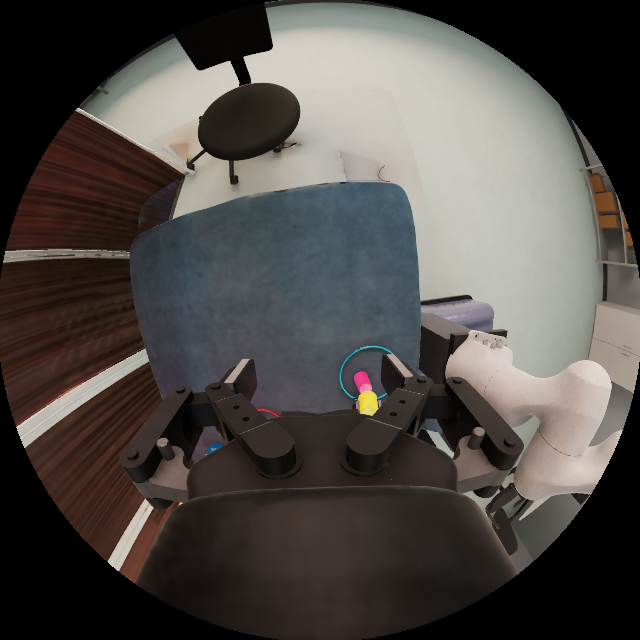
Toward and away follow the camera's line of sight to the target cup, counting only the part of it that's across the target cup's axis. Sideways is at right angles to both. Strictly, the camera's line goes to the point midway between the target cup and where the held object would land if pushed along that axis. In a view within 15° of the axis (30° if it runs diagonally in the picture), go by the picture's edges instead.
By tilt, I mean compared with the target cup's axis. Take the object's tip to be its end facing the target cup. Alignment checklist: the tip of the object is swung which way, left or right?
right
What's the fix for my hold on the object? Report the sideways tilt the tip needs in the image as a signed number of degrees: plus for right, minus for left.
-8°
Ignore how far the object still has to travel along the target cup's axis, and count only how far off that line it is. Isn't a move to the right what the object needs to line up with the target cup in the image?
Yes
